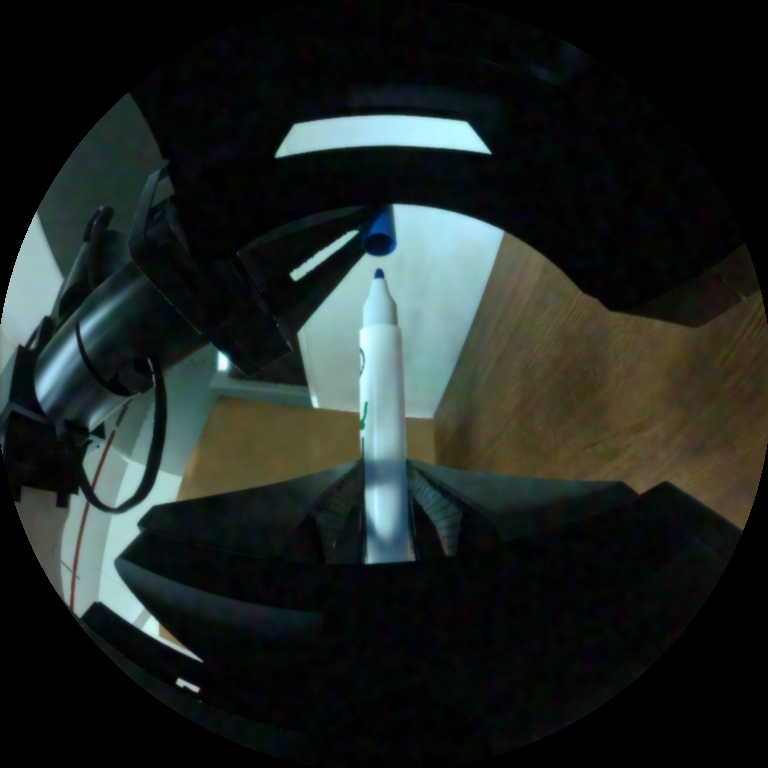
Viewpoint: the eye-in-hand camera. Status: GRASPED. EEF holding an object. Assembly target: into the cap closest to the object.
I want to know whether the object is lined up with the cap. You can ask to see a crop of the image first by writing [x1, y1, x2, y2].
[300, 210, 440, 350]
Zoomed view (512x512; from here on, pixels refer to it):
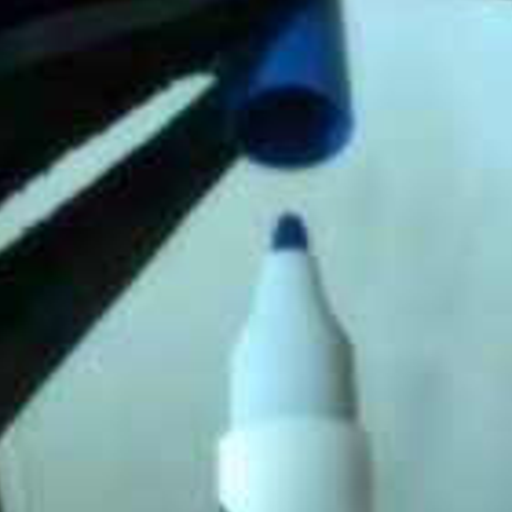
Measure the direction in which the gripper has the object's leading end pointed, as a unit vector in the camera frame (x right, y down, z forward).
[-0.03, -0.99, 0.16]
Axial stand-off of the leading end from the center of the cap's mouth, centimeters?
1.45 cm
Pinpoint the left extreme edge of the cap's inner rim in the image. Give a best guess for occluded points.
(232, 127)
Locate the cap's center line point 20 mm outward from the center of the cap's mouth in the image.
(288, 247)
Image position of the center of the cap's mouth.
(288, 126)
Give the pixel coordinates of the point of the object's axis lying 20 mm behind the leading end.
(293, 374)
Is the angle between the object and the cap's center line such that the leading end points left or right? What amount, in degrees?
1° left
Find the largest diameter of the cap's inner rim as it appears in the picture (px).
113
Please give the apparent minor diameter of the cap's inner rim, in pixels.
81
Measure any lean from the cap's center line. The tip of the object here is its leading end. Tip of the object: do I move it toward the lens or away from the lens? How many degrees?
Away from the lens, 9°
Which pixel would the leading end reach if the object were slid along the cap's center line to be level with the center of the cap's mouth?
(289, 130)
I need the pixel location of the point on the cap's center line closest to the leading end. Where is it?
(288, 211)
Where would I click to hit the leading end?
(289, 214)
